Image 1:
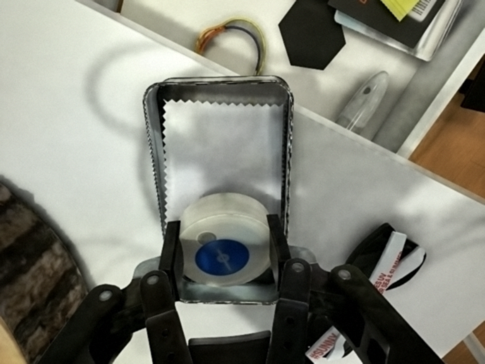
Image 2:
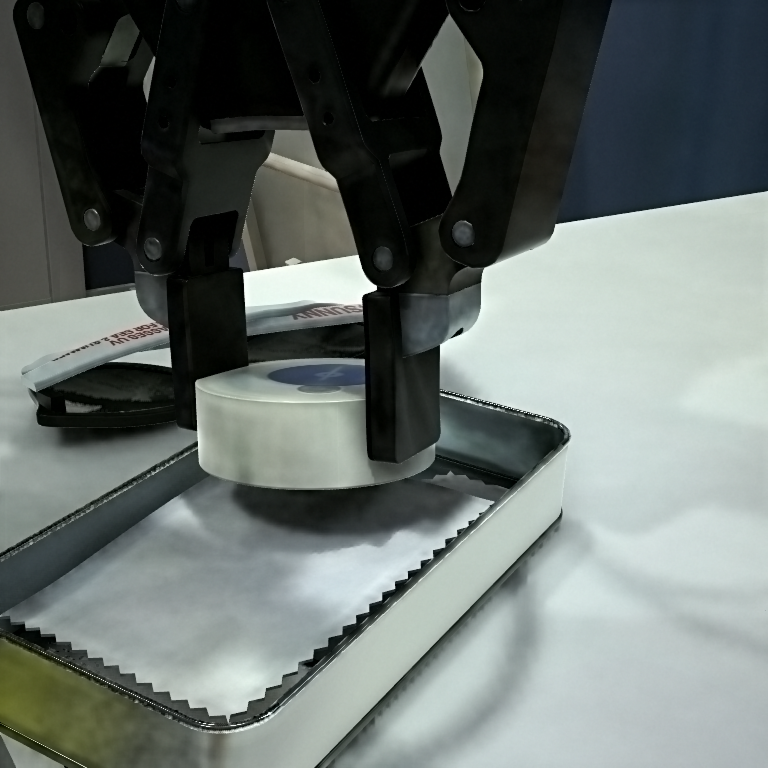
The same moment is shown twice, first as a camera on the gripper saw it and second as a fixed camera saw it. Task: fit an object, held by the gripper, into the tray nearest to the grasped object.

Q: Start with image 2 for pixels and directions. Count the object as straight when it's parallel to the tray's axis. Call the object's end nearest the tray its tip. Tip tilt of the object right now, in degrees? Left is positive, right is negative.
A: -2°

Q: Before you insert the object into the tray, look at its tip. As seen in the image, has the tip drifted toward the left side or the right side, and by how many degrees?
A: The right side, 2 degrees

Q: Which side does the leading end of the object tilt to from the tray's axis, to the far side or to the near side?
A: near side

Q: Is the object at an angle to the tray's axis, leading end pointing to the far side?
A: no

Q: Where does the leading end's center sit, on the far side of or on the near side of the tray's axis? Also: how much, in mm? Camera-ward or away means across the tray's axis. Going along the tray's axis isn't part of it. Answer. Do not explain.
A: far side, 8.2 mm

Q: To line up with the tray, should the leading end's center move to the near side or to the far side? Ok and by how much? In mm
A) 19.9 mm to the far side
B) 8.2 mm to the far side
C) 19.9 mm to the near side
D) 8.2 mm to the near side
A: D
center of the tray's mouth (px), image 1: (222, 211)
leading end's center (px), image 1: (224, 229)
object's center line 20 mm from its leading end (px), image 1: (226, 254)
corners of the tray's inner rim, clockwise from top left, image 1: (142, 85), (292, 82), (282, 304), (174, 301)
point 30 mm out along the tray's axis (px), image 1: (216, 239)
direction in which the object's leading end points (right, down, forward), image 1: [-0.10, -0.55, 0.83]
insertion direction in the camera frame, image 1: [0.06, -0.41, 0.91]
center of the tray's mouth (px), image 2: (301, 499)
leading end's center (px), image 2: (317, 458)
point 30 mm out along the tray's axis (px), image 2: (301, 381)
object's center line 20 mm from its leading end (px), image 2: (315, 376)
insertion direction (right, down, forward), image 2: [-0.03, 0.92, 0.40]
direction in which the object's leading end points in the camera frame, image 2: [0.01, 0.98, 0.19]
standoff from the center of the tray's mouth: 6.4 mm
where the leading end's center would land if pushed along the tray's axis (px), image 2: (317, 482)
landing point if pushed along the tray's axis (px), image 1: (226, 223)

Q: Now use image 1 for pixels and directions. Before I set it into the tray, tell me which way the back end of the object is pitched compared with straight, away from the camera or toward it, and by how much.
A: Away from the camera by 7°

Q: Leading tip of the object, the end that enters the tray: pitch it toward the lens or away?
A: Away
